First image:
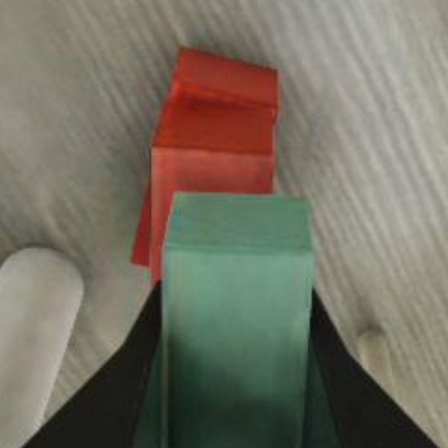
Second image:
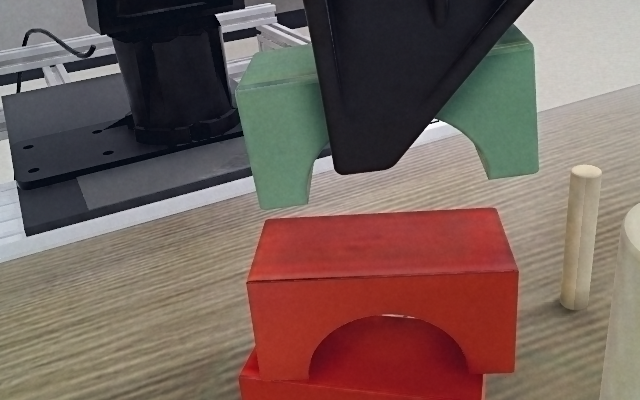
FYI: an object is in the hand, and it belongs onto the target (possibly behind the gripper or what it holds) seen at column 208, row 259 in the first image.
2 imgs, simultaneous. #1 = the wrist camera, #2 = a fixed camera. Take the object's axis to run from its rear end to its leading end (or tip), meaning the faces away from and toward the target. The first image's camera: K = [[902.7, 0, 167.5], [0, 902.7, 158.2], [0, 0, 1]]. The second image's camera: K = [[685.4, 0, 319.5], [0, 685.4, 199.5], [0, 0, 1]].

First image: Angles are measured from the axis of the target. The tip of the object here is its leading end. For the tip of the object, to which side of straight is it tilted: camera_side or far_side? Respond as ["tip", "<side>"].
["tip", "far_side"]
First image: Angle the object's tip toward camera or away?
toward
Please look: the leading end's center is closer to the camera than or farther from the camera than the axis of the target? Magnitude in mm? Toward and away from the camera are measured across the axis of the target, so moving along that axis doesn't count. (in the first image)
4.1 mm farther
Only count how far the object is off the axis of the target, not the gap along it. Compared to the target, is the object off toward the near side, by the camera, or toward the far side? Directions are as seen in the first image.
Toward the far side, 4.1 mm.
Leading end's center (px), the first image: (235, 312)
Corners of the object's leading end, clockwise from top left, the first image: (173, 189), (307, 194), (292, 424), (171, 417)
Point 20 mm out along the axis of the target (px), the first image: (203, 304)
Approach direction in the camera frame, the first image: [0.10, -0.42, 0.90]
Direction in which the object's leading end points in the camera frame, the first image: [0.09, -0.34, 0.94]
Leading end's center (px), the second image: (393, 166)
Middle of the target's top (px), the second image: (378, 241)
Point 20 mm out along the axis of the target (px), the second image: (374, 164)
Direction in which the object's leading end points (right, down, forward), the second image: [0.17, 0.88, 0.43]
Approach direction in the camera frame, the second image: [0.09, 0.89, 0.45]
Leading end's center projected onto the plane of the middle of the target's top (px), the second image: (396, 225)
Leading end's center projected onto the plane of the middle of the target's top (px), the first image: (237, 275)
